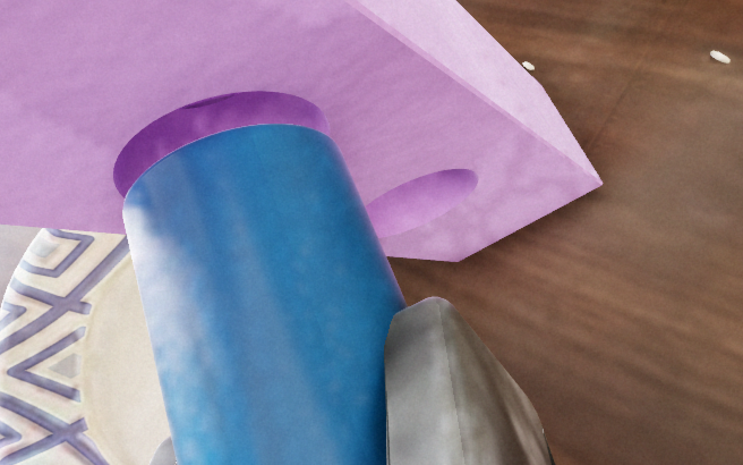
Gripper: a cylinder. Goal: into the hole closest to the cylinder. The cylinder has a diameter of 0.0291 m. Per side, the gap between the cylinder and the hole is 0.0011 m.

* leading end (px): (237, 186)
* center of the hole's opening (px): (228, 161)
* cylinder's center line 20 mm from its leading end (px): (283, 329)
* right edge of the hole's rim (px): (330, 132)
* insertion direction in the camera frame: [-0.33, -0.85, 0.40]
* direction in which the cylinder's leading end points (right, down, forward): [-0.35, -0.85, 0.39]
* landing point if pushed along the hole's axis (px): (224, 144)
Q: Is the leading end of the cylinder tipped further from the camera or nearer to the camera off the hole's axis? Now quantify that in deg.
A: 0 degrees
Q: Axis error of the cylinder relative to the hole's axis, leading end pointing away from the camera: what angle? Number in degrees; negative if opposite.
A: 0
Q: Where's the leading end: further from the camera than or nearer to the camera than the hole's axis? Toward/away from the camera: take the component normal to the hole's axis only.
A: nearer
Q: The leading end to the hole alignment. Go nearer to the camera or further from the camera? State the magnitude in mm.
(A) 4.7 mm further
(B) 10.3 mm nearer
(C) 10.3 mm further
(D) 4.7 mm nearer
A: A
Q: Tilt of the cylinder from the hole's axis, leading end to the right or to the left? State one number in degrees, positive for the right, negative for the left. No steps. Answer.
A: -1
